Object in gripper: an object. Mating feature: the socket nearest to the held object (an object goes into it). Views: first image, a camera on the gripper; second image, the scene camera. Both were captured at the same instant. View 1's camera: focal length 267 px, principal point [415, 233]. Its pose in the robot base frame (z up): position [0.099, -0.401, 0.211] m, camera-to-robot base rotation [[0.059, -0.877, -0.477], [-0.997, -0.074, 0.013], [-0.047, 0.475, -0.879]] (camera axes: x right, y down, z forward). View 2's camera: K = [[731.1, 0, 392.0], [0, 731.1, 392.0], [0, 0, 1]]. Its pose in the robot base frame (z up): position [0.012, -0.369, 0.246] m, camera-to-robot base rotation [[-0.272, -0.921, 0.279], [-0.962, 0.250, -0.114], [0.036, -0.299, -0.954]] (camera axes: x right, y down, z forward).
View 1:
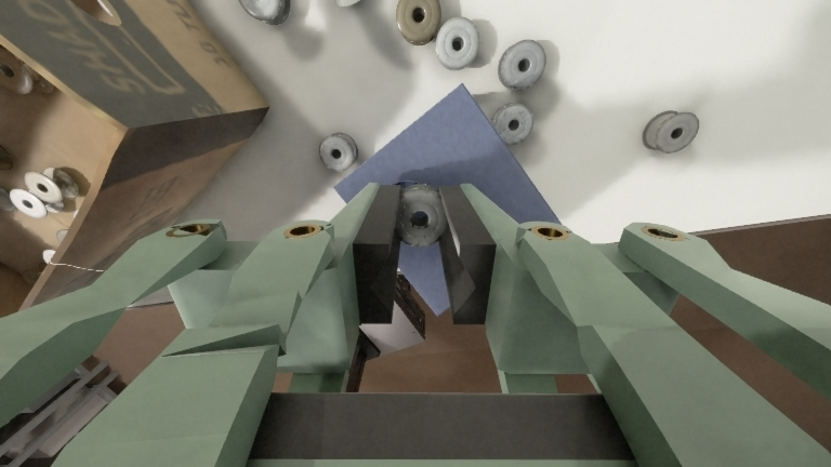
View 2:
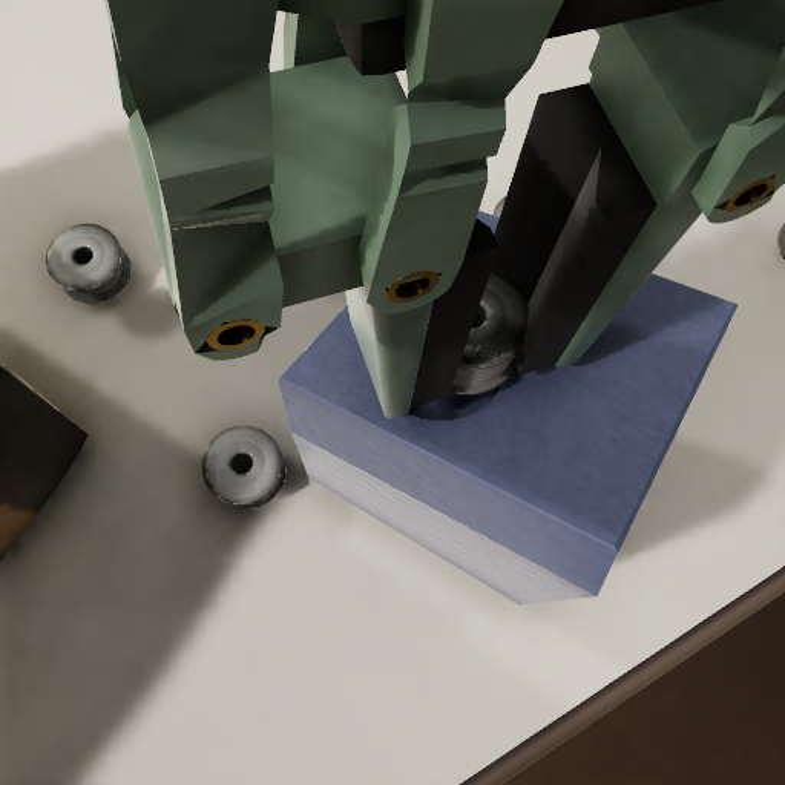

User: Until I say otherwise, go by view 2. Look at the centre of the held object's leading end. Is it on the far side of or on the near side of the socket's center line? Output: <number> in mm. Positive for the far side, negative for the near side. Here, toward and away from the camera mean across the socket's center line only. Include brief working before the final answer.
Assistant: Leading end at [463, 346], socket at [439, 369]
Gap along the axis ≈ 4.5 mm
Pushed straight in, it lands at [462, 361]
Its miss has a component of 8.9 px to the far side
Scale that way ≈ 3.84 px/mm
Offset = 8.9 / 3.84 = 2.3 mm
So: 2.3

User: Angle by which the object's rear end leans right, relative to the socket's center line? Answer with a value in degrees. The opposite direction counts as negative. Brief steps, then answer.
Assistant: Leading end at [463, 346]
10 mm back along its center line: [469, 318]
If it were straight, that would be at [465, 310]
The difference has a component of 3.8 px right
At about 5.47 px/mm, that's 3.8 / 5.47 = 0.7 mm
Its rear end leans asin(0.7 / 10) = 4° that way, so its leading end points left
So: 4

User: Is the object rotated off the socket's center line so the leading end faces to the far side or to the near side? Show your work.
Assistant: If it were straight, the object would be seen about 42° from end-on
It's seen about 31° from end-on
Its rear end leans 42 - 31 = 11° to the near side, so its leading end points to the far side
So: far side

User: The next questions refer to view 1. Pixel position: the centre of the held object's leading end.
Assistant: [419, 210]

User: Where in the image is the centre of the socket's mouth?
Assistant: [407, 210]

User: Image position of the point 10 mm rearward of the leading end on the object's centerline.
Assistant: [420, 217]

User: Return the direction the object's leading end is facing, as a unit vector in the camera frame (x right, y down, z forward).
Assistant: [0.01, -0.33, 0.94]

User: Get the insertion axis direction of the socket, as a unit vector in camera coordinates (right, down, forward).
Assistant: [-0.01, -0.14, 0.99]

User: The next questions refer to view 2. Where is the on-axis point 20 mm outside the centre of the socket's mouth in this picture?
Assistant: [441, 296]

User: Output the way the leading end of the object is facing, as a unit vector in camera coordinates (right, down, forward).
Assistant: [-0.02, 0.45, 0.89]

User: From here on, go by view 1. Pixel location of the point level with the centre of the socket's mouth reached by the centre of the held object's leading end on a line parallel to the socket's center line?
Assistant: [419, 210]
